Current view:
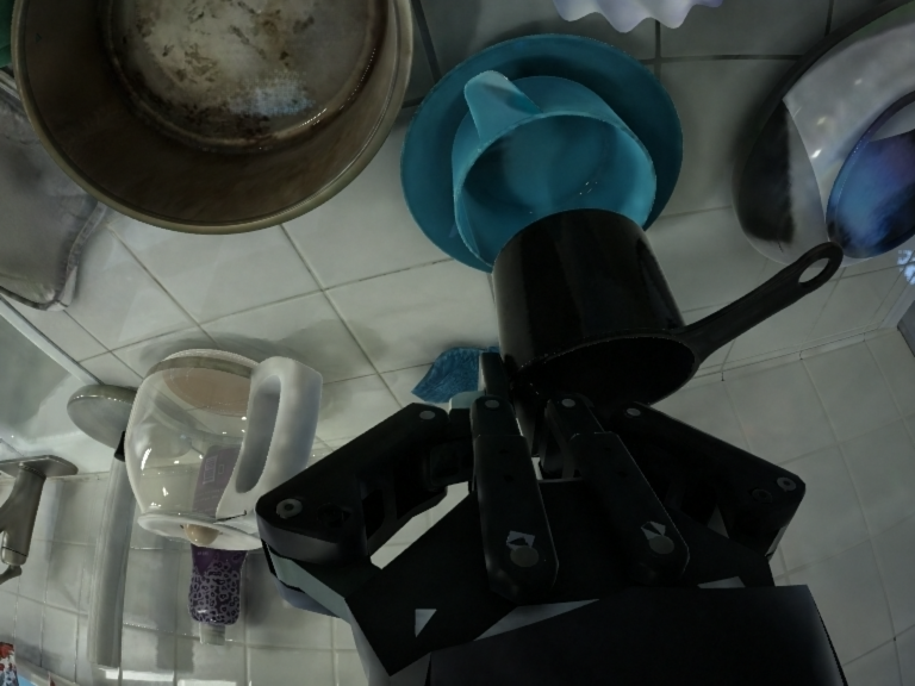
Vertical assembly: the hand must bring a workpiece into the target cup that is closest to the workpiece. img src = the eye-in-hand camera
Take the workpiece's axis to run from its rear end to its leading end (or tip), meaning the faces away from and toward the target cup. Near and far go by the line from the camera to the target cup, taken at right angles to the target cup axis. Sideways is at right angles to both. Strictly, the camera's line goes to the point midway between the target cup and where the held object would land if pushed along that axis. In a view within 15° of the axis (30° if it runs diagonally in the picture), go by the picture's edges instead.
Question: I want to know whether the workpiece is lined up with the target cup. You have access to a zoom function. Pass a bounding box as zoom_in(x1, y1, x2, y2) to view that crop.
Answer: zoom_in(320, 60, 740, 480)
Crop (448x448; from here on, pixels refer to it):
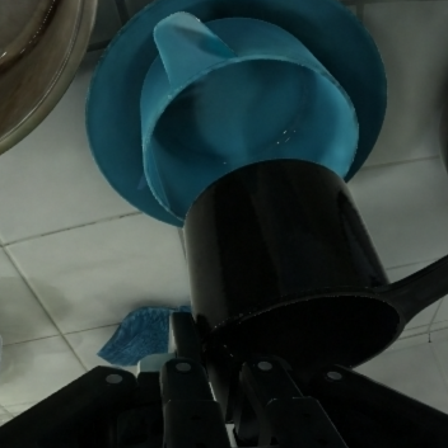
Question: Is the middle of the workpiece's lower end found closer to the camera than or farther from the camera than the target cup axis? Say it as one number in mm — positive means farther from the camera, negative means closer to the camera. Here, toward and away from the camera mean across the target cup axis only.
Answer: 14.0
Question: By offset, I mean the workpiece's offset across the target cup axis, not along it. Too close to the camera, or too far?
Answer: Too far.
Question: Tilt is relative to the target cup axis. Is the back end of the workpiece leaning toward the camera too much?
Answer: No
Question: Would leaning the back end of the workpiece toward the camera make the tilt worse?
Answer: No
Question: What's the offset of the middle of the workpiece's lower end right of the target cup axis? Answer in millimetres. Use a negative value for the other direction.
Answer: -4.2
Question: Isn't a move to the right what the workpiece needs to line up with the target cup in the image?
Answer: Yes
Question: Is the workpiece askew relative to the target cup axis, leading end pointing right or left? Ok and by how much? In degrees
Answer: right, 3 deg
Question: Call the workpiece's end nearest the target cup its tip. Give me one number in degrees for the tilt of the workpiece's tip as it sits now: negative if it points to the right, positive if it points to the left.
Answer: -3°
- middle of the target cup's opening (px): [255, 155]
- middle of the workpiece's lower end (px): [267, 216]
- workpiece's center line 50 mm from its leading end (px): [296, 323]
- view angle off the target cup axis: 41 deg
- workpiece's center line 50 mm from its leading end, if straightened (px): [300, 316]
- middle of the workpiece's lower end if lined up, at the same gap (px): [269, 189]
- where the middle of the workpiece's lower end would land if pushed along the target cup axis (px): [255, 181]
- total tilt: 5 deg
